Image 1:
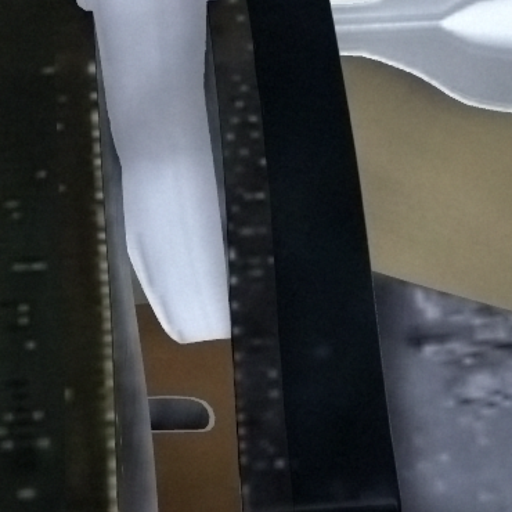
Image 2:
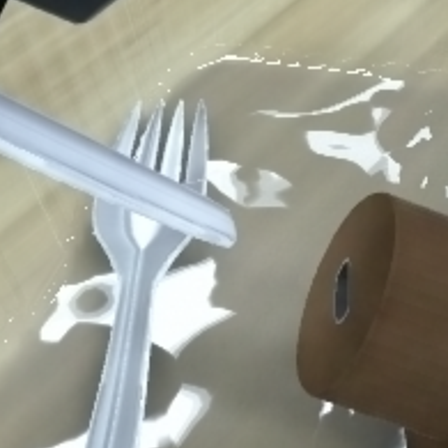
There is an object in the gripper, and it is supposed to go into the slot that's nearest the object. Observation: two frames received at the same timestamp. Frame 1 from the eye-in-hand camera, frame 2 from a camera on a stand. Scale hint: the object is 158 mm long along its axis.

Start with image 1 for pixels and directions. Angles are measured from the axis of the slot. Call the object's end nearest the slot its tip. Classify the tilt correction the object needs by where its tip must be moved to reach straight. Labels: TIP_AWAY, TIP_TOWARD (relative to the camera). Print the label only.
TIP_TOWARD
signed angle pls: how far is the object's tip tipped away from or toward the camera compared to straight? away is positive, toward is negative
+19.7°
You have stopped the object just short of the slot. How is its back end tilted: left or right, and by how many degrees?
Left, 8.5°
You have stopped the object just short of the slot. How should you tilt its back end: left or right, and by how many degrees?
Right, 8.5°
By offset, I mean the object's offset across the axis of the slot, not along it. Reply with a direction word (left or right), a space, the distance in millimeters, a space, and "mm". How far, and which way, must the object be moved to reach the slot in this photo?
left 3.3 mm
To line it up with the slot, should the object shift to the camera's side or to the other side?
the other side
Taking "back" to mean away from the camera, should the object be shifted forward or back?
back
